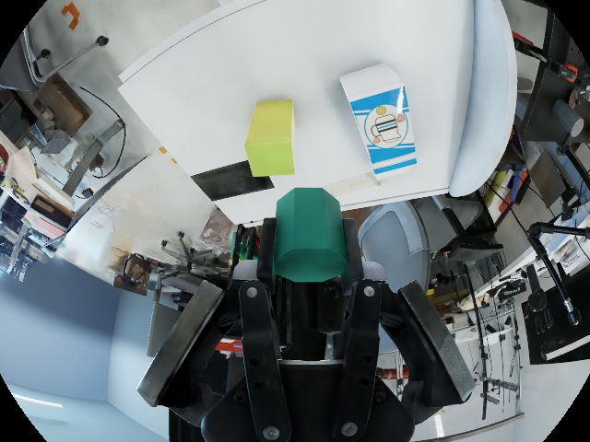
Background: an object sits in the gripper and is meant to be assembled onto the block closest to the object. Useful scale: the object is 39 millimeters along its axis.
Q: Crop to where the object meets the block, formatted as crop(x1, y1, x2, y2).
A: crop(130, 60, 370, 300)
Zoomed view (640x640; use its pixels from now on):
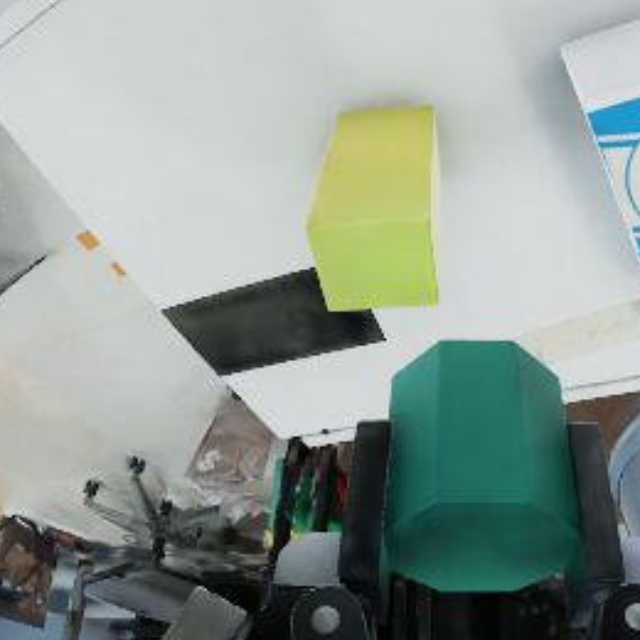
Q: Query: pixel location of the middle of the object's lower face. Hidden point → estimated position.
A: (476, 398)
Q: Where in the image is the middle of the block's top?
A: (374, 269)
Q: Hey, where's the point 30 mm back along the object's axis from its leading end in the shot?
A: (479, 512)
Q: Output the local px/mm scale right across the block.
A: 4.1
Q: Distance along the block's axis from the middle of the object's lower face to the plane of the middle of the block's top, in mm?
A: 30.5 mm
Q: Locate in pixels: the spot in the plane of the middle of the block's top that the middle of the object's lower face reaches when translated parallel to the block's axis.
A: (472, 304)
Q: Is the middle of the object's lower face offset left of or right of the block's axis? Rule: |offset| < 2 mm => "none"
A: Right
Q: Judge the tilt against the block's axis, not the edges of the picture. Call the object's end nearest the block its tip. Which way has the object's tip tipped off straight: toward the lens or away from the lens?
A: Away from the lens, by 5.4°.
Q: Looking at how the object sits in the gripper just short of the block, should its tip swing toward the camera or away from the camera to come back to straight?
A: Its tip should swing 5.4° toward the camera.
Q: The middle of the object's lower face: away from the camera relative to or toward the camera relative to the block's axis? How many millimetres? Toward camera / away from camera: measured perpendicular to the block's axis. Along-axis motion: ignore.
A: Away, 11.2 mm
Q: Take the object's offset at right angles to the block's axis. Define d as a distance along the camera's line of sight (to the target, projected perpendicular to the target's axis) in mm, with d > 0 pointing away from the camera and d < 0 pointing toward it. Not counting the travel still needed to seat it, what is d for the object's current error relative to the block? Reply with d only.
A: 11.2
